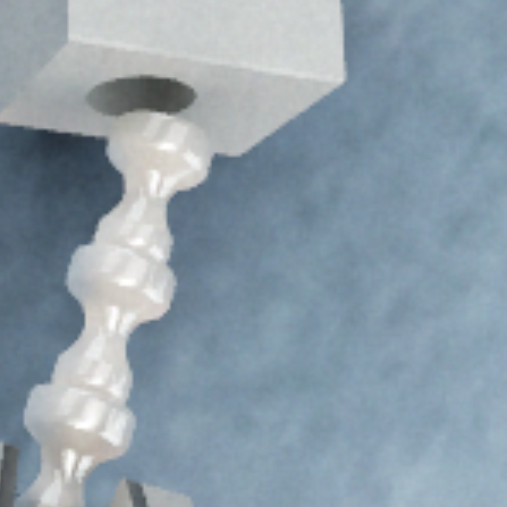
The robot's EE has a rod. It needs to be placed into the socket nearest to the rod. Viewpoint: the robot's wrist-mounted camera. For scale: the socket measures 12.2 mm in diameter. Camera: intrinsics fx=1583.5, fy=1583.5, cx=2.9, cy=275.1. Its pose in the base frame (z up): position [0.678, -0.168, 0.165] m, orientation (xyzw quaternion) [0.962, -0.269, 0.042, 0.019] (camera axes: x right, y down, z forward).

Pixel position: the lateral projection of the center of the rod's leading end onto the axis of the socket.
(141, 126)

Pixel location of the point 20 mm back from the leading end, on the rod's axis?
(117, 296)

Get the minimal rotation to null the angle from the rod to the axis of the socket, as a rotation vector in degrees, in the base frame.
[2, 4, 16]

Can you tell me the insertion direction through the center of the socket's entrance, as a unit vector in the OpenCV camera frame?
[0.01, -0.96, 0.28]

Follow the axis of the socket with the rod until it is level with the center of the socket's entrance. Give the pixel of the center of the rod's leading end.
(164, 103)

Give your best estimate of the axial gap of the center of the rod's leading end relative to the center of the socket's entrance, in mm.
3.4

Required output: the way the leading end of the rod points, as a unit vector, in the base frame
[0.74, 0.61, -0.27]

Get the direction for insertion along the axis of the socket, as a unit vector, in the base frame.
[0.52, 0.80, -0.29]

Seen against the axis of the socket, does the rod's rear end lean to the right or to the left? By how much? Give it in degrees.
16° left

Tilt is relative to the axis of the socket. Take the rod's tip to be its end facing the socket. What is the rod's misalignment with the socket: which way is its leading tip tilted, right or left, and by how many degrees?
Right, 16 degrees

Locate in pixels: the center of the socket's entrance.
(140, 98)

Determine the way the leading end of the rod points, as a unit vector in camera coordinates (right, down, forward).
[0.29, -0.91, 0.29]

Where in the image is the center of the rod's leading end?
(165, 132)

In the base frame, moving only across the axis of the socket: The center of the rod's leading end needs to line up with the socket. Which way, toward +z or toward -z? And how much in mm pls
1.2 mm +z
